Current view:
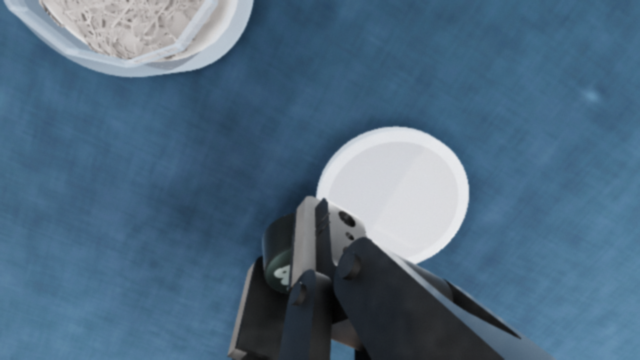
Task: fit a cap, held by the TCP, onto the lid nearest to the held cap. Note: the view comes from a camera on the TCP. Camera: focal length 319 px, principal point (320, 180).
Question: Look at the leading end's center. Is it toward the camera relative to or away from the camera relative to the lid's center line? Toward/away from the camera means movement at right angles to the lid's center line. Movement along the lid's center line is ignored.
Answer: away
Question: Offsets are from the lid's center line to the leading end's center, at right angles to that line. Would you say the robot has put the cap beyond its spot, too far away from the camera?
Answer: Yes
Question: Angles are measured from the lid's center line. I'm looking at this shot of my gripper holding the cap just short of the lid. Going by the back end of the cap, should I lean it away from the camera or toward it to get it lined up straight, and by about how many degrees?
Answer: Toward the camera, 19°
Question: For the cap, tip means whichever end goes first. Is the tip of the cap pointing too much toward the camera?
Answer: Yes
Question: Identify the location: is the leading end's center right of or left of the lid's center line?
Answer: left
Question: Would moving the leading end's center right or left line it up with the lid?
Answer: right
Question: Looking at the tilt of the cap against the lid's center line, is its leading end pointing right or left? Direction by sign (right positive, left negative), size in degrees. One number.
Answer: -5
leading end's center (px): (299, 238)
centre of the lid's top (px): (392, 206)
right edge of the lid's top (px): (469, 189)
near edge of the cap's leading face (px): (290, 212)
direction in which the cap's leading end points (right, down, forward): [-0.19, -0.60, 0.78]
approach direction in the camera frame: [-0.03, -0.35, 0.94]
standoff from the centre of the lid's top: 5.9 mm
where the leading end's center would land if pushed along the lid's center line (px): (299, 230)
